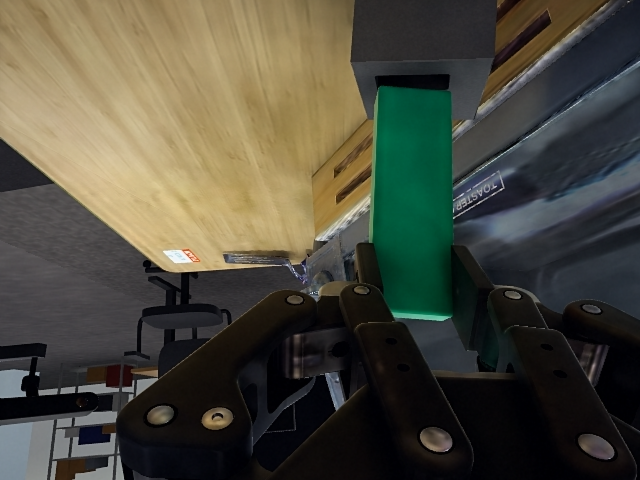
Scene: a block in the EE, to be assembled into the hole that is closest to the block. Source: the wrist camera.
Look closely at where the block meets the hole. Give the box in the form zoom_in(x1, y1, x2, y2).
zoom_in(260, 0, 620, 360)
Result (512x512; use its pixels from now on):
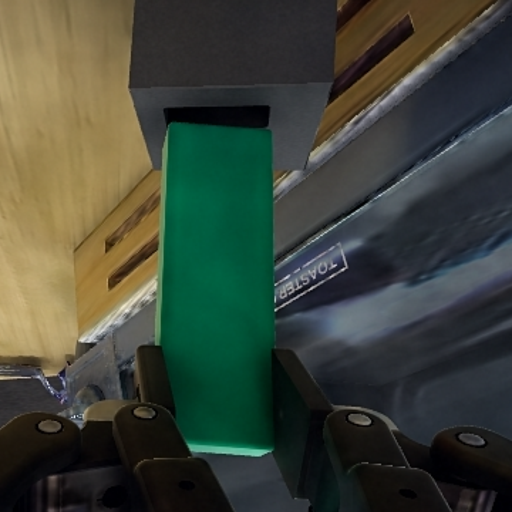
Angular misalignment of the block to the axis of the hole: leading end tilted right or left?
Left
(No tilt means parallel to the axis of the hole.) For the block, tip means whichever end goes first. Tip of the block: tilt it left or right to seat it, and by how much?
Right by 2°
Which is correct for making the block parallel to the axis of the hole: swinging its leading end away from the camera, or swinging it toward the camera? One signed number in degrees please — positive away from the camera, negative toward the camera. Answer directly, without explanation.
-11
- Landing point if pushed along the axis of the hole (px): [217, 112]
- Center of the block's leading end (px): [216, 138]
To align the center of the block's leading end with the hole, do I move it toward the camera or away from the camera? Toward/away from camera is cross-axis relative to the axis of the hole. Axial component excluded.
Away
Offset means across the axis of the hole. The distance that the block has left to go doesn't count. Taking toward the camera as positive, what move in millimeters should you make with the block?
-3.8 mm
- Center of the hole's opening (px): [216, 117]
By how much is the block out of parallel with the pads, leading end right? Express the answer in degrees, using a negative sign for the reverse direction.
2
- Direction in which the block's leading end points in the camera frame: [0.07, -0.96, 0.29]
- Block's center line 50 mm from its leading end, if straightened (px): [205, 307]
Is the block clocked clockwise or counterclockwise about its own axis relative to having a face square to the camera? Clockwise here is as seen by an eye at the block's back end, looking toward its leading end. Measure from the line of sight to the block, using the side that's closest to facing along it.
Clockwise
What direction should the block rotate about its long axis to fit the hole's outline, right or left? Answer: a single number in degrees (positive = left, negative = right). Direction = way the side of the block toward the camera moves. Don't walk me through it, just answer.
13
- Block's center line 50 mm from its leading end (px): [213, 299]
